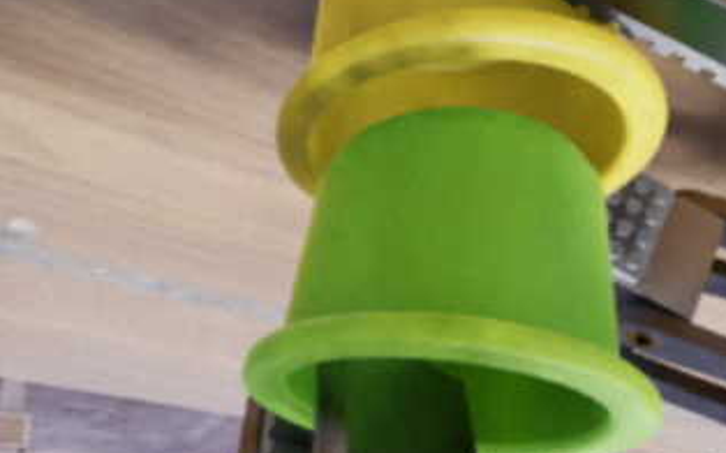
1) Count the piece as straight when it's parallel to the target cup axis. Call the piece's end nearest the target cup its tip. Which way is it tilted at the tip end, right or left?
right
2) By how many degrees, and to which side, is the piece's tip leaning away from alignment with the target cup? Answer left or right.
4 degrees, right
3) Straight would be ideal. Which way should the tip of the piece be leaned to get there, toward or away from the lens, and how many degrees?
Toward the lens, 6°
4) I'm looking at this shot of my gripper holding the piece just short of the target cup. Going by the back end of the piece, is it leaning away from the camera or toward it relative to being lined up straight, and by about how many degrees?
Toward the camera, 6°
